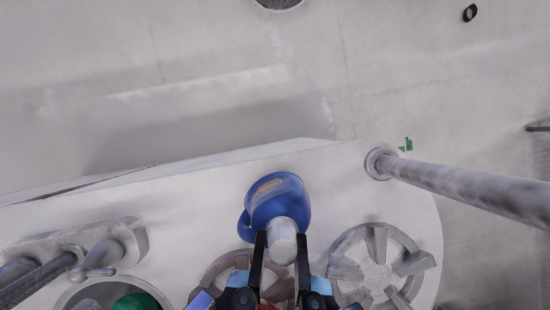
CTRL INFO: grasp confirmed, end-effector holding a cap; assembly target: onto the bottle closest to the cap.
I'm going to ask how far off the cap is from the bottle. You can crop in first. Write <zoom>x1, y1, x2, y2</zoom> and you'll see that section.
<zoom>240, 190, 340, 290</zoom>
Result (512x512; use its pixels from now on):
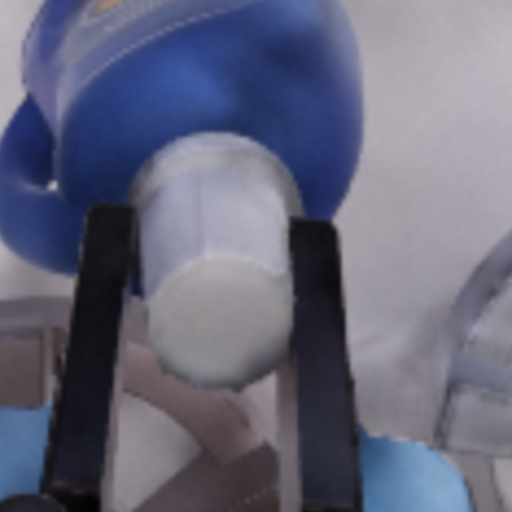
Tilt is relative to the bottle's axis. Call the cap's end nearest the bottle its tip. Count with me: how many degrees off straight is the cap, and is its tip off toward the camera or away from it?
5 degrees, toward the camera.
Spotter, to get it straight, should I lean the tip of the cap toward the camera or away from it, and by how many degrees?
Away from the camera, 5°
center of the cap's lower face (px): [212, 213]
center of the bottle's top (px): [212, 202]
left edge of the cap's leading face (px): [124, 226]
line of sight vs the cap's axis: 32 degrees
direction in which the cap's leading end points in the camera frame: [-0.02, -0.19, 0.98]
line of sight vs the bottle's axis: 27 degrees
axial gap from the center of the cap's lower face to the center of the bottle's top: 3 mm
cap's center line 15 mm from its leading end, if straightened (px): [221, 269]
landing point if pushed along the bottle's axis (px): [211, 204]
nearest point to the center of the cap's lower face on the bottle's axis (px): [213, 211]
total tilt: 5 degrees
